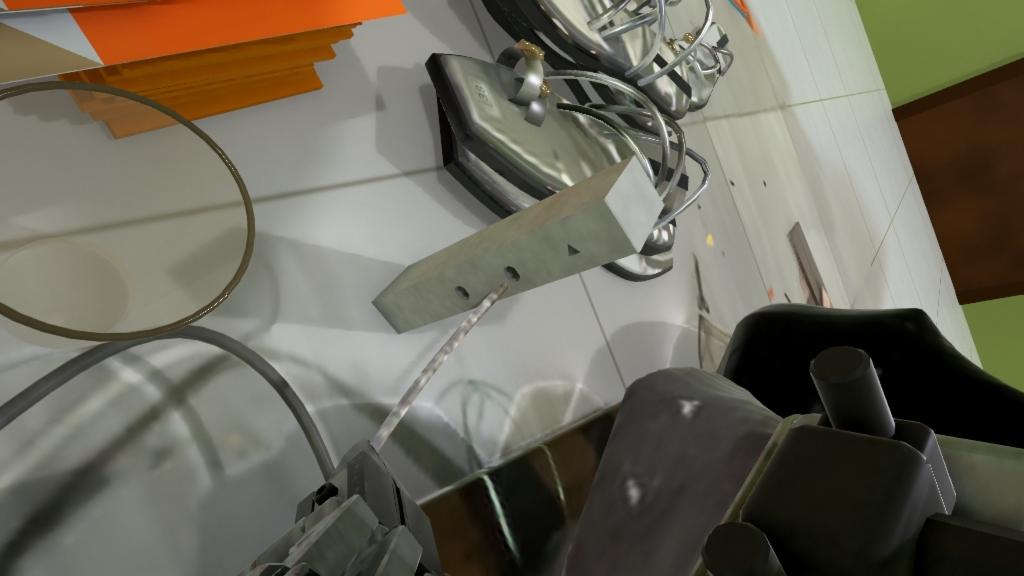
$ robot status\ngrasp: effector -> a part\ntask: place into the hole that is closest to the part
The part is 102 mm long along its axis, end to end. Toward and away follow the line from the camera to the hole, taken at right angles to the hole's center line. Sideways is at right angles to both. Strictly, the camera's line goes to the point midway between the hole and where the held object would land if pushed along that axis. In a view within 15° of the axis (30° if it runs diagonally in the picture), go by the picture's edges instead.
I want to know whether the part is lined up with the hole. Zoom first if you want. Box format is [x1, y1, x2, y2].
[450, 250, 550, 350]
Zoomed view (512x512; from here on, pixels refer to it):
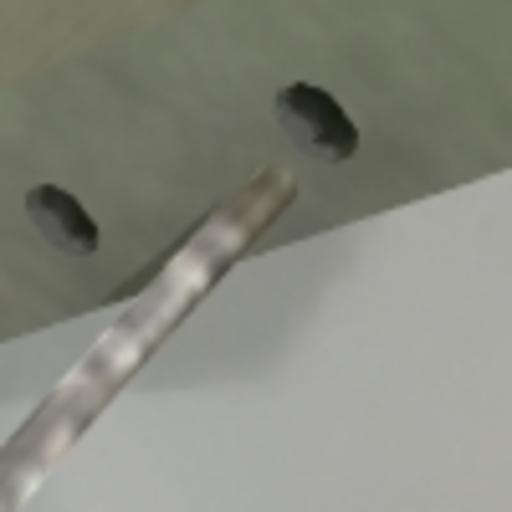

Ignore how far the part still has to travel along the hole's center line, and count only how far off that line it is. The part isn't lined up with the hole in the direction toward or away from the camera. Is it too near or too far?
Too far

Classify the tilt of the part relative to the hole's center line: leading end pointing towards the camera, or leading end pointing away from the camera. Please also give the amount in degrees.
Towards, 1 degree
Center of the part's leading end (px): [278, 180]
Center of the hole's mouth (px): [315, 123]
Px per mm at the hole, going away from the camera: 8.4
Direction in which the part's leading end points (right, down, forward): [0.45, -0.60, 0.66]
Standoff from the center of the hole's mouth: 5.0 mm
